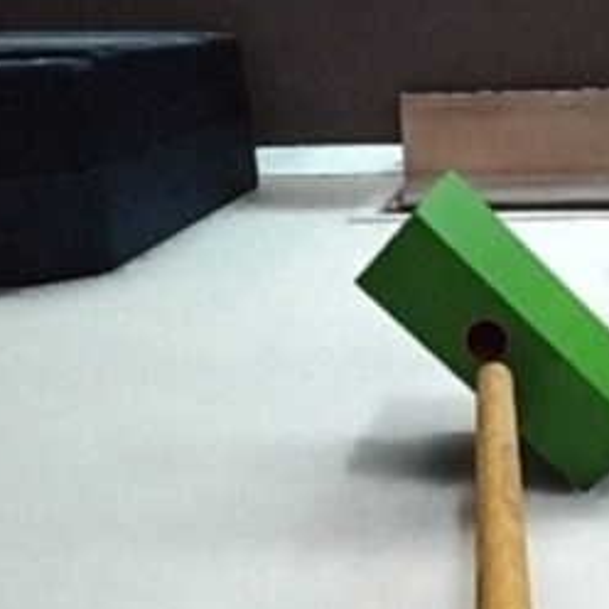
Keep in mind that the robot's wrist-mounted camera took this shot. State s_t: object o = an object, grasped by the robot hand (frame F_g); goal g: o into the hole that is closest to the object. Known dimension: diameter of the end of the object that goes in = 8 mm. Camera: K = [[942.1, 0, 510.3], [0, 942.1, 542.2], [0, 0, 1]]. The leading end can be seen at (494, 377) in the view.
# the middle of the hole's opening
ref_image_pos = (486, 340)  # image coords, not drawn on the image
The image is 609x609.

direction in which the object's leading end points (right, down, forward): [-0.03, -0.51, 0.86]
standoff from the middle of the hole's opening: 6.9 mm

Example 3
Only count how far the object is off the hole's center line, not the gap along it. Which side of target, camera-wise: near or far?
Far.
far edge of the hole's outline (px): (480, 359)
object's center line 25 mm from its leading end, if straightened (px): (480, 421)
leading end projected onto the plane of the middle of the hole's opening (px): (497, 367)
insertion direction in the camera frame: [0.09, -0.51, 0.86]
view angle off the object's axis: 21°

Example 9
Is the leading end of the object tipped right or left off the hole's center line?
left

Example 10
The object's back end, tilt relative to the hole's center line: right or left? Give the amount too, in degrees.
right, 7°
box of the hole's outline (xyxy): [465, 320, 507, 360]
